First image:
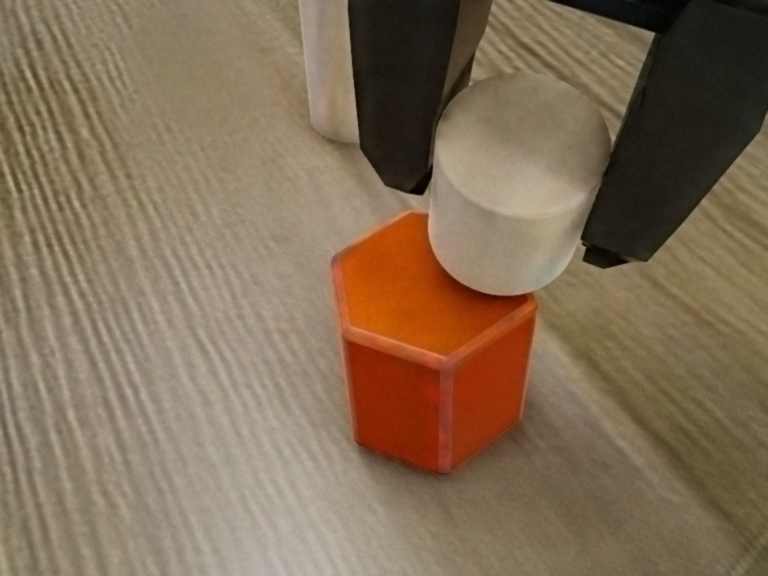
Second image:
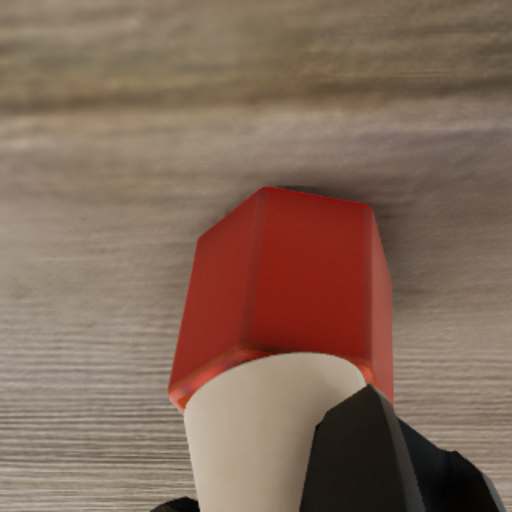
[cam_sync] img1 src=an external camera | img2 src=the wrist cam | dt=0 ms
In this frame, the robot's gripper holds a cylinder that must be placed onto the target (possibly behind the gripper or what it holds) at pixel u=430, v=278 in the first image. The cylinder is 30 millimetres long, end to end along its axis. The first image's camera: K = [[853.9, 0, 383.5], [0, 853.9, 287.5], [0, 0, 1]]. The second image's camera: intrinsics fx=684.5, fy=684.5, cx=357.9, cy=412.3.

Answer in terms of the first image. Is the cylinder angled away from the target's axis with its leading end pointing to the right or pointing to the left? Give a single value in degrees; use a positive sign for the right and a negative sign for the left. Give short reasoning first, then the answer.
Leading end at [502, 229]
20 mm back along its center line: [514, 173]
If it were straight, that would be at [509, 148]
The difference has a component of 5.0 px to the right
At about 5.74 px/mm, that's 5.0 / 5.74 = 0.9 mm
Its tail end leans asin(0.9 / 20) = 3° that way, so its leading end points to the left
So: -3

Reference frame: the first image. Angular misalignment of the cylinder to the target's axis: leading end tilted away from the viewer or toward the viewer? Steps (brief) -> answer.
Leading end at [502, 229]
20 mm back along its center line: [514, 173]
If it were straight, that would be at [509, 148]
The difference has a component of 21.2 px toward the viewer
At about 3.66 px/mm, that's 21.2 / 3.66 = 5.8 mm
Its tail end leans asin(5.8 / 20) = 17° that way, so its leading end points away from the viewer
So: away

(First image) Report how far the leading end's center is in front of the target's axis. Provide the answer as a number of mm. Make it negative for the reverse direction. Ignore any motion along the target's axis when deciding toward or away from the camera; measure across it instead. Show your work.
The first image: leading end at [502, 229], target at [430, 278]
The second image: leading end at [275, 401], target at [285, 417]
Let g be the gap along the axis, d the offset away from the first image's camera, and s the offset to the right in the first image
s ≈ 13.4 mm
In the first image it looks 9.7 mm out along the axis: 0.68 g + 0.74 d - 0.04 s = 9.7
In the second image it looks -2.5 mm out along the axis: 0.85 g - 0.21 d - 0.48 s = -2.5
Solving: g = 6.6 mm, d = 7.8 mm
So: -7.8

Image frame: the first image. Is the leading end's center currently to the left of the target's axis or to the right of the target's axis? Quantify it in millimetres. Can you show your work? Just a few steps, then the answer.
Leading end at [502, 229], target at [430, 278]
Gap along the axis ≈ 6.6 mm
Pushed straight on, it lands at [499, 253]
Its miss has a component of 67.6 px to the right
Scale that way ≈ 5.06 px/mm
Offset = 67.6 / 5.06 = 13.4 mm
So: right, 13.4 mm
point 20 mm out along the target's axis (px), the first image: [431, 203]
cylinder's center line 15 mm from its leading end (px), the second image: [296, 488]
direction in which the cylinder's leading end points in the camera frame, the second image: [-0.26, -0.87, 0.42]
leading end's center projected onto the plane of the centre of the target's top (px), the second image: [279, 367]

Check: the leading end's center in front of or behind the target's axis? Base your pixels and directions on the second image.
in front

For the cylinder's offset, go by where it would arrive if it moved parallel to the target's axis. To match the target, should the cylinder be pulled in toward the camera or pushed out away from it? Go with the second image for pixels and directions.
Pushed out
